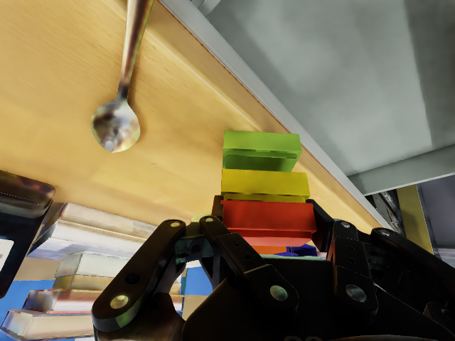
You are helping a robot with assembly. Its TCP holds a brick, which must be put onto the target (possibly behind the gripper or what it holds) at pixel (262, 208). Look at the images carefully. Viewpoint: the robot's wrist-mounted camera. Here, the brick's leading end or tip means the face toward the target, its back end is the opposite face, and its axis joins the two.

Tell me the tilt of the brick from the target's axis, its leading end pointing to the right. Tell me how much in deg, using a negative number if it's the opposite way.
-1
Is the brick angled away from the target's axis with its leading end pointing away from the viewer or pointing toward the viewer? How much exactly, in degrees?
1° toward
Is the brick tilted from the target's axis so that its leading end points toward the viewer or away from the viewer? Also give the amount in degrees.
1° toward
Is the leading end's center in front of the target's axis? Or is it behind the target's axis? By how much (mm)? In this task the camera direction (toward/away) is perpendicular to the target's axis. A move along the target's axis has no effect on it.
0.1 mm in front
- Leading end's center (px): (262, 209)
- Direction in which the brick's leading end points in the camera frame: [0.02, -0.86, 0.51]
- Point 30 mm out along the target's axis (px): (264, 249)
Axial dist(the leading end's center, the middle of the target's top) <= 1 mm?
Yes
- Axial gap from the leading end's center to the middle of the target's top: 0.9 mm
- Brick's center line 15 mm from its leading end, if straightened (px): (264, 229)
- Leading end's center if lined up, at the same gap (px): (262, 209)
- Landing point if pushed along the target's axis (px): (262, 208)
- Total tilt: 1°
